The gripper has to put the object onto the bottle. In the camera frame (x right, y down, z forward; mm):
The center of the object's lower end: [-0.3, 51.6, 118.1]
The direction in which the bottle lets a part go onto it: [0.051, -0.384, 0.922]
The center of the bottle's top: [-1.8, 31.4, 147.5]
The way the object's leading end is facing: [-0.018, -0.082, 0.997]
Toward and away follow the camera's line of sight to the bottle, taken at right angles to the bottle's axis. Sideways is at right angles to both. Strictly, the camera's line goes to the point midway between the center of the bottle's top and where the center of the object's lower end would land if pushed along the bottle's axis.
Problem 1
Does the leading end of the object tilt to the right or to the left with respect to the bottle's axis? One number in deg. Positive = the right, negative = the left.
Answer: -3
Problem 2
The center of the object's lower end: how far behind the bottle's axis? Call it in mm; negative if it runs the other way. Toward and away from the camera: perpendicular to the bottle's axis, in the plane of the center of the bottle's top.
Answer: 7
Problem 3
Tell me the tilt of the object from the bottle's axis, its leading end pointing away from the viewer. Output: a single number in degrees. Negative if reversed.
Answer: 18
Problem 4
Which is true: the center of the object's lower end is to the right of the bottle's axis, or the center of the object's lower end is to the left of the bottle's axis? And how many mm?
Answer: 4 mm right
